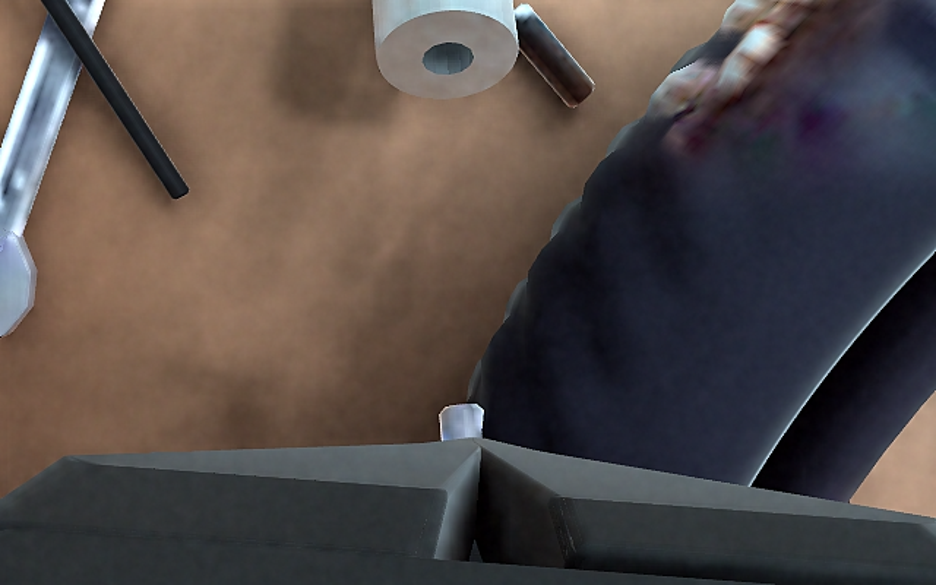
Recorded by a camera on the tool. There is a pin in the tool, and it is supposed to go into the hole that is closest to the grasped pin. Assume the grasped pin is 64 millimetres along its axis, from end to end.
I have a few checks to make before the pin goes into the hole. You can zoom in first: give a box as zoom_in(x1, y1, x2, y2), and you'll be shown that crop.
zoom_in(250, 0, 820, 570)
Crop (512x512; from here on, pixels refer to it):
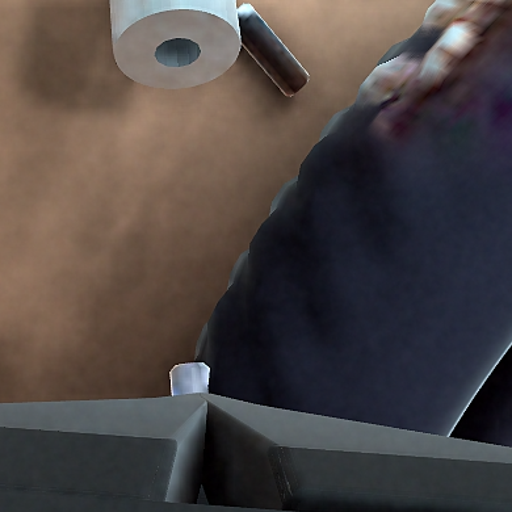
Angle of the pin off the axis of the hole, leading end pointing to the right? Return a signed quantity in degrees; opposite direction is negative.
0
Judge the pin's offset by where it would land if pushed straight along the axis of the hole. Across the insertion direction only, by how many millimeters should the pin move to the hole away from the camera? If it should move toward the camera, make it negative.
-8.6 mm
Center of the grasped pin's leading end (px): [189, 364]
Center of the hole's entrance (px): [177, 53]
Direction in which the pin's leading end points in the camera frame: [-0.10, -0.96, 0.28]
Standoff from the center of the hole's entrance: 6.18 cm
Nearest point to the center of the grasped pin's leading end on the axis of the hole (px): [208, 357]
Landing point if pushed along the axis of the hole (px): [163, 79]
